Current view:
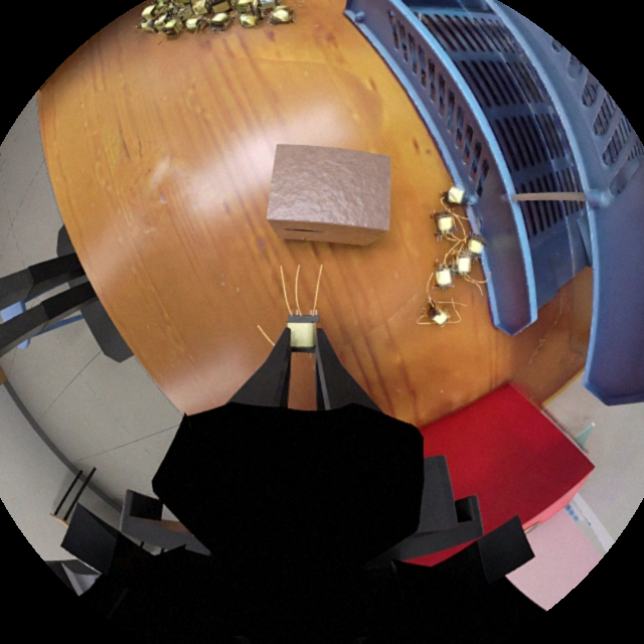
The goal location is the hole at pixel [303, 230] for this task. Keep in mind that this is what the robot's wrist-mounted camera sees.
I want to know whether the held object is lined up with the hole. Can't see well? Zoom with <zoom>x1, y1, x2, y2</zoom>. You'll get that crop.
<zoom>170, 170, 400, 400</zoom>
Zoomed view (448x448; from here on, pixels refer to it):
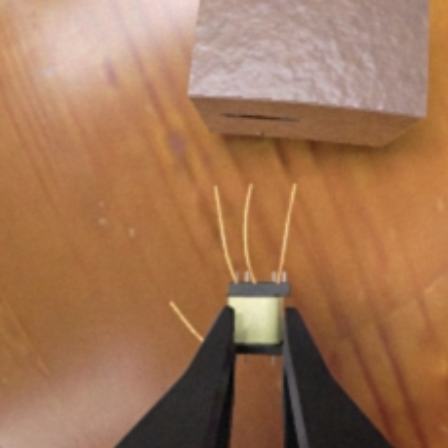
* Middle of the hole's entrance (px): (258, 117)
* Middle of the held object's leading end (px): (254, 184)
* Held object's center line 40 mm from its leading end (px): (252, 333)
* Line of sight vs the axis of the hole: 77°
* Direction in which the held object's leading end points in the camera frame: [0.01, -1.00, 0.00]
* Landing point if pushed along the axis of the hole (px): (260, 109)
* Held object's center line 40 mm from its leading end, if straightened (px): (244, 330)
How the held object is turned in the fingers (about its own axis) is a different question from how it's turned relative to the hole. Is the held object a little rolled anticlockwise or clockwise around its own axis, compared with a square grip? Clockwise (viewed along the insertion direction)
Anticlockwise
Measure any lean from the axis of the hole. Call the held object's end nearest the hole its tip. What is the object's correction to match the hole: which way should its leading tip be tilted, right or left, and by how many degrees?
Right, 3 degrees
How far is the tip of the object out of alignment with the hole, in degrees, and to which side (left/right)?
3 degrees, left
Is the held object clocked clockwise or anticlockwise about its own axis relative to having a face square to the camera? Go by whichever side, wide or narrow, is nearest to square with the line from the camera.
Anticlockwise
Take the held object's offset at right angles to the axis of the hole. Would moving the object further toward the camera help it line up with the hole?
No
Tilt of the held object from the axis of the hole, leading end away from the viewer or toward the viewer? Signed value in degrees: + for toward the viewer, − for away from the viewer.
-8
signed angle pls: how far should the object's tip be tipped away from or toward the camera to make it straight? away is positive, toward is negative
-8°
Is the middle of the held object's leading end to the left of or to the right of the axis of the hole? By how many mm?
Right, 0.4 mm
